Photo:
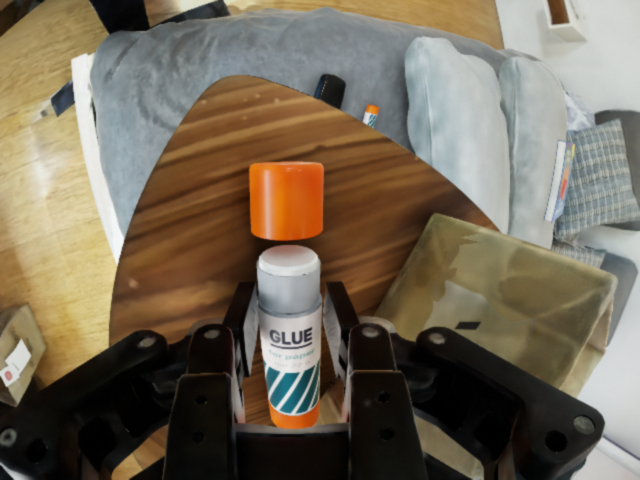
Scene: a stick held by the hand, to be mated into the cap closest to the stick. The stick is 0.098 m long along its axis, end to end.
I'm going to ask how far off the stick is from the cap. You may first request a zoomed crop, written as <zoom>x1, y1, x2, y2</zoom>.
<zoom>110, 110, 420, 420</zoom>
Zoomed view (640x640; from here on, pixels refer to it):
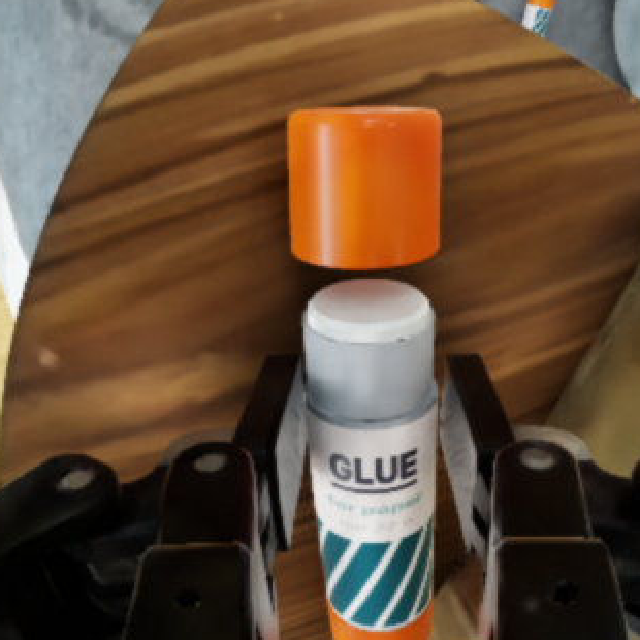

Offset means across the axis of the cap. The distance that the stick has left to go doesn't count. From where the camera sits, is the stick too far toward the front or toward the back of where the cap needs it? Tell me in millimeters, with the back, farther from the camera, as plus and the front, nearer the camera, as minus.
-4 mm

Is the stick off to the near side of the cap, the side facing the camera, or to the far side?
near

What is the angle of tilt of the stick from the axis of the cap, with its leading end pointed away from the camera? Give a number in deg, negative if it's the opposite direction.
-3

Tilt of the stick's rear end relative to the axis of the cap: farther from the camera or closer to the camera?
Farther

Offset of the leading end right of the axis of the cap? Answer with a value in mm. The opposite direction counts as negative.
0

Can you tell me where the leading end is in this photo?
(368, 298)

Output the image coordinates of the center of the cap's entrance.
(365, 247)

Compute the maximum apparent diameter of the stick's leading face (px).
122 px

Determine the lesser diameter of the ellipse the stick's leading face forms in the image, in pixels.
50 px

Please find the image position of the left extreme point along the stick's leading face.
(306, 299)

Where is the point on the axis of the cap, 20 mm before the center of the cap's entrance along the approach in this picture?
(368, 346)

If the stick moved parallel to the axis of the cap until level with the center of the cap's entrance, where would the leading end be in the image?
(367, 252)

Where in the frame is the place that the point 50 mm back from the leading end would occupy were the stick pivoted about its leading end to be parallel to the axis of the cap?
(375, 511)

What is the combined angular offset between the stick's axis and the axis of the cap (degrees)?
3°
